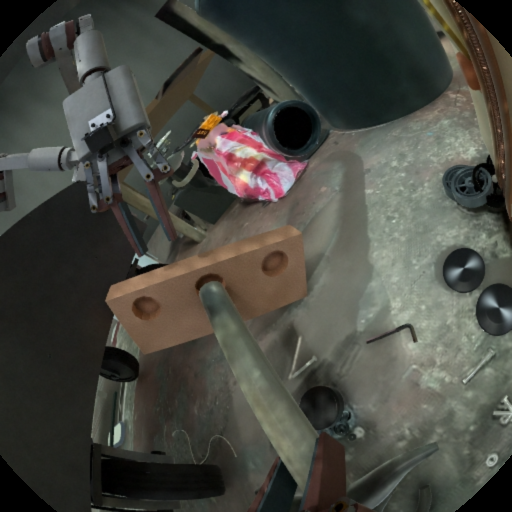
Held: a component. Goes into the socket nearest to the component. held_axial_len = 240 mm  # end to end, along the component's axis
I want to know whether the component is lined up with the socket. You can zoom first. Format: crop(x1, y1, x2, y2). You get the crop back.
crop(140, 240, 280, 380)
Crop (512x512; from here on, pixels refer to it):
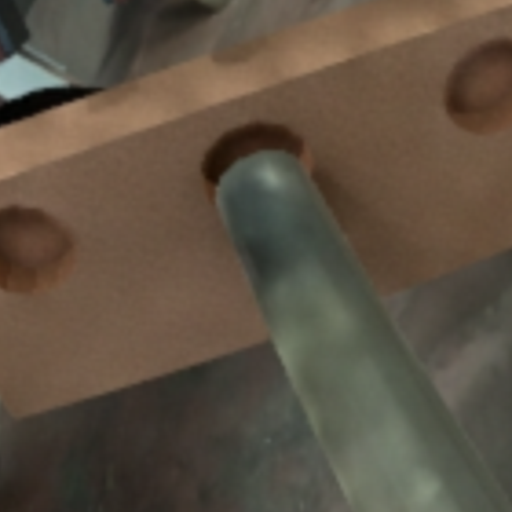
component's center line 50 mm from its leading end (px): (321, 317)
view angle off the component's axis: 46°
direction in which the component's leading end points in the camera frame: [-0.43, -0.55, 0.72]
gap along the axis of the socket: 6.3 mm
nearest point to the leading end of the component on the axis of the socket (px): (260, 184)
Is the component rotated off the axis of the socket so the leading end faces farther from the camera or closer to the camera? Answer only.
closer
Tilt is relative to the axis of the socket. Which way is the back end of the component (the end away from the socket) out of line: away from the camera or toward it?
Away from the camera
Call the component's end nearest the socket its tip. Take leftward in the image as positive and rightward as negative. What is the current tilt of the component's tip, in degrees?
5°
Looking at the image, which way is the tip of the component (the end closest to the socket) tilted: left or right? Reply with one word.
left
